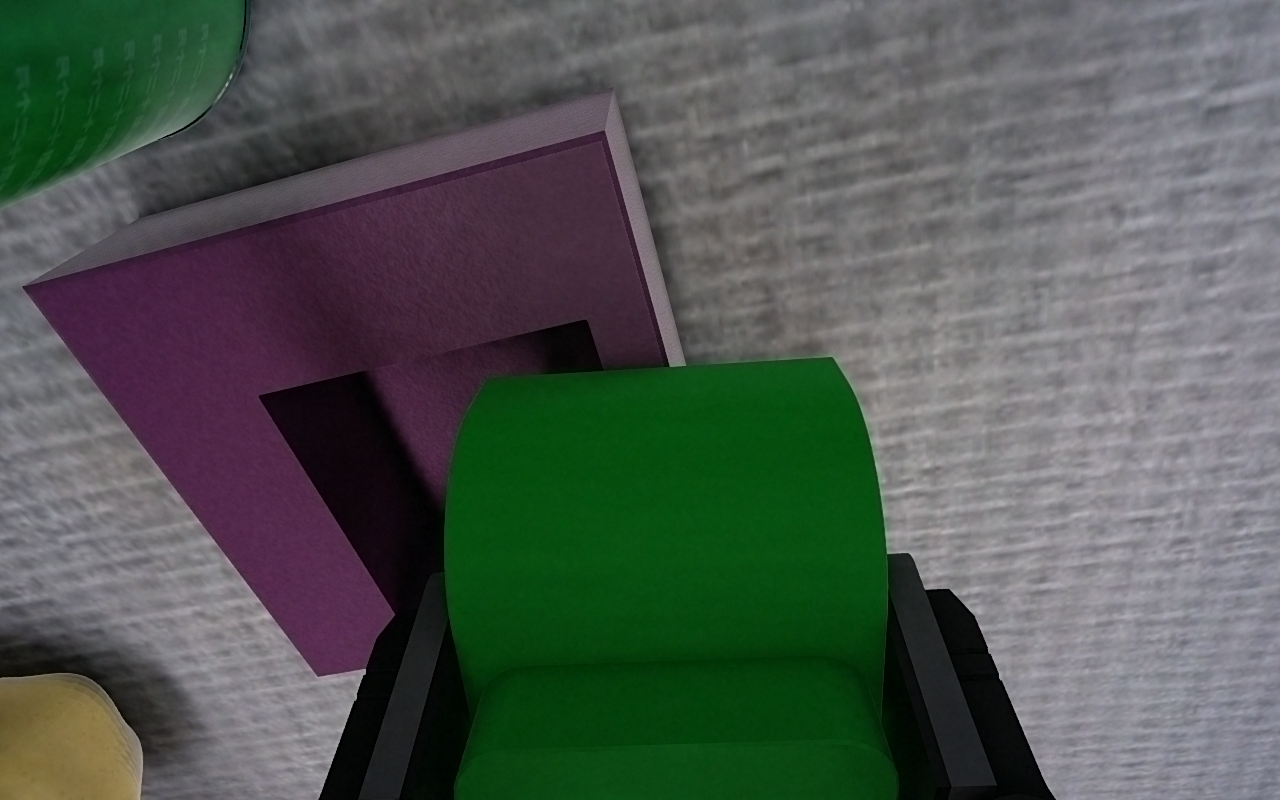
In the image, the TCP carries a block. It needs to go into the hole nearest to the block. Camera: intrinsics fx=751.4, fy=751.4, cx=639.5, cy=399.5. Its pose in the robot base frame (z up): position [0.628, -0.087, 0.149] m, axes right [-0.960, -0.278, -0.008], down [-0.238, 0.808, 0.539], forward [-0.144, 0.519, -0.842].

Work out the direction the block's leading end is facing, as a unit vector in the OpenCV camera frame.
[0.03, -0.39, 0.92]

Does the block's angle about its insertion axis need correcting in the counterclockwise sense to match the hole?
Yes.

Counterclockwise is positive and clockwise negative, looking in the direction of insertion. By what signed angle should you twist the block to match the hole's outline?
+9.9°

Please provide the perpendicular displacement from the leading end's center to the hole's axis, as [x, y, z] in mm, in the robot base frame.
[35.6, 10.0, 0.0]

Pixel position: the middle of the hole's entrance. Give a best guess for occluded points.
[478, 487]

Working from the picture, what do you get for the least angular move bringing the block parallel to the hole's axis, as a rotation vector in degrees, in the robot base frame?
[-9, -4, 0]

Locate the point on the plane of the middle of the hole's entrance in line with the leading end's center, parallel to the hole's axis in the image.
[667, 489]

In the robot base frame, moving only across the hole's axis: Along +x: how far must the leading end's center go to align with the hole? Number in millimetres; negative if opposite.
35.6

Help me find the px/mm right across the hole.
5.2

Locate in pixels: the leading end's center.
[668, 512]

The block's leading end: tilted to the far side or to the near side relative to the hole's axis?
far side

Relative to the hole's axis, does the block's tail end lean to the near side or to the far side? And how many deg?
9.6° to the near side
